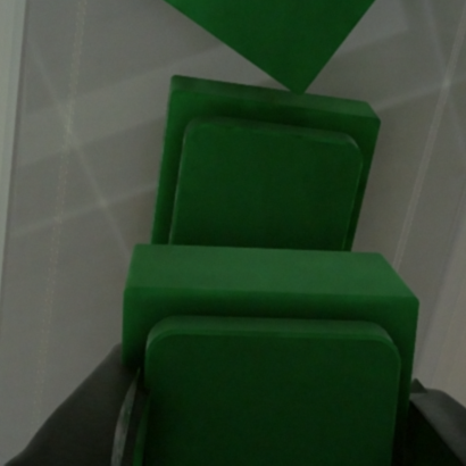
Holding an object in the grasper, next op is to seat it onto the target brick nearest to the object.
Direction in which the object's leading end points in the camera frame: [-0.08, -0.23, 0.97]
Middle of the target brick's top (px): [246, 309]
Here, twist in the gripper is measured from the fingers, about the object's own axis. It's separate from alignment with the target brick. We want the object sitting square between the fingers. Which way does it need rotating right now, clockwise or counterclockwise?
It needs rotating clockwise, by 5°.
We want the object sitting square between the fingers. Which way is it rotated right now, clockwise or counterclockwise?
Right now it's rotated counterclockwise, by 5°.
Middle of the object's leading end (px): [252, 365]
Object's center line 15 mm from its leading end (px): [262, 415]
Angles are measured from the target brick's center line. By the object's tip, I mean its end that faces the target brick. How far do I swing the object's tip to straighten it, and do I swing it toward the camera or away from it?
11°, toward the camera
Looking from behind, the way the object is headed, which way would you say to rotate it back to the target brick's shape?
Clockwise.
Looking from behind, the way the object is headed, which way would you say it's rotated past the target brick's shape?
Counterclockwise.
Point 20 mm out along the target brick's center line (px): [258, 382]
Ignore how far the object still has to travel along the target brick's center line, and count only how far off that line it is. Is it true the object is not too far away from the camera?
Yes
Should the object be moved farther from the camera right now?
Yes
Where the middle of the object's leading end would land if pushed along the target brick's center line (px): [239, 281]
